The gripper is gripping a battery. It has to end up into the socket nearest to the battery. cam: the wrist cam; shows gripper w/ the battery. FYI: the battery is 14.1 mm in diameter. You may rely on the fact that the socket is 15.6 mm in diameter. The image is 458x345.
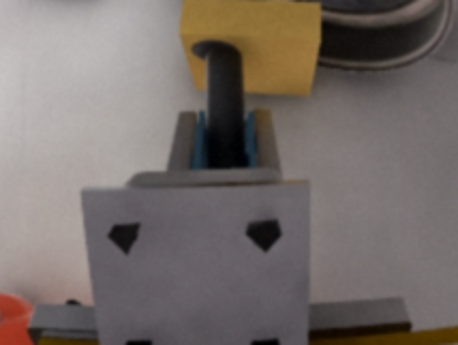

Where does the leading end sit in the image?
[224, 53]

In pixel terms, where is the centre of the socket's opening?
[215, 51]

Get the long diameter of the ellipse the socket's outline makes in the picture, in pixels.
41

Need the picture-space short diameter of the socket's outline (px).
19

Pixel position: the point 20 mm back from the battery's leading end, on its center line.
[225, 98]

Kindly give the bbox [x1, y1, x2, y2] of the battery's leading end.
[206, 43, 241, 63]

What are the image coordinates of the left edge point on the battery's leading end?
[206, 53]

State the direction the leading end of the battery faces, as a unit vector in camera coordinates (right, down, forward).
[-0.01, -0.91, 0.42]

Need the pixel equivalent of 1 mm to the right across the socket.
2.6

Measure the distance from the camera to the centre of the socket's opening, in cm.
19.8 cm

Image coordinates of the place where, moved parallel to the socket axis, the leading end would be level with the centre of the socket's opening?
[224, 52]

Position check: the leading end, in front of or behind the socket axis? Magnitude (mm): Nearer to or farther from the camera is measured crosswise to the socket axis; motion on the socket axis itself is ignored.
0.0 mm

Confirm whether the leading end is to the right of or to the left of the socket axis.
Right

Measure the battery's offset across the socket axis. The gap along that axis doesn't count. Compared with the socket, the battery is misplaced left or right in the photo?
Right

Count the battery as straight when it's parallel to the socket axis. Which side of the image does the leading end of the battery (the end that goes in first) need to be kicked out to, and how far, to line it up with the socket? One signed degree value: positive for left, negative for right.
-5°

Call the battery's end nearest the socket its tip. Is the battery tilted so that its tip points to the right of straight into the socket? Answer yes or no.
no

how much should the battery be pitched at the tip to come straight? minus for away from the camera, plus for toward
+8°
